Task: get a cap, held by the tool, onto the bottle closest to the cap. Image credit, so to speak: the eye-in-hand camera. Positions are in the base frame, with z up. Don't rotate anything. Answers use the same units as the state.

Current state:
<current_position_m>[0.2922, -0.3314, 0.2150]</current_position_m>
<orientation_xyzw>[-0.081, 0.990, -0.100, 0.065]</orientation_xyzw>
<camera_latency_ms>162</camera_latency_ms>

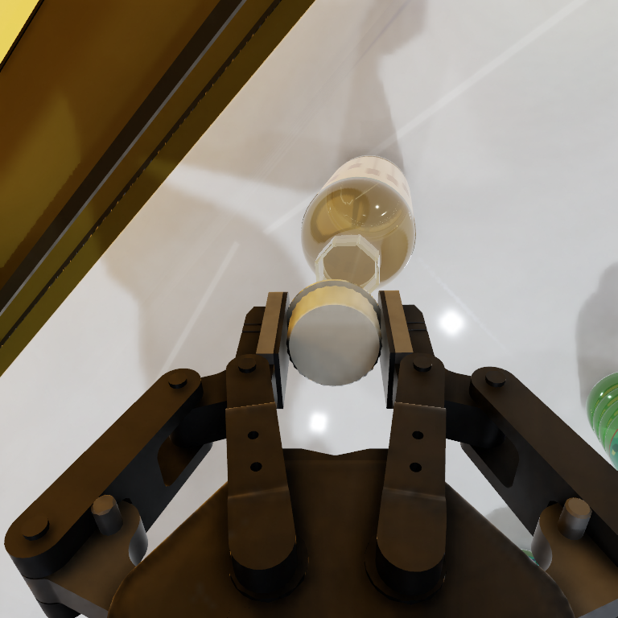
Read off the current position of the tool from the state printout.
[0.2922, -0.3314, 0.2150]
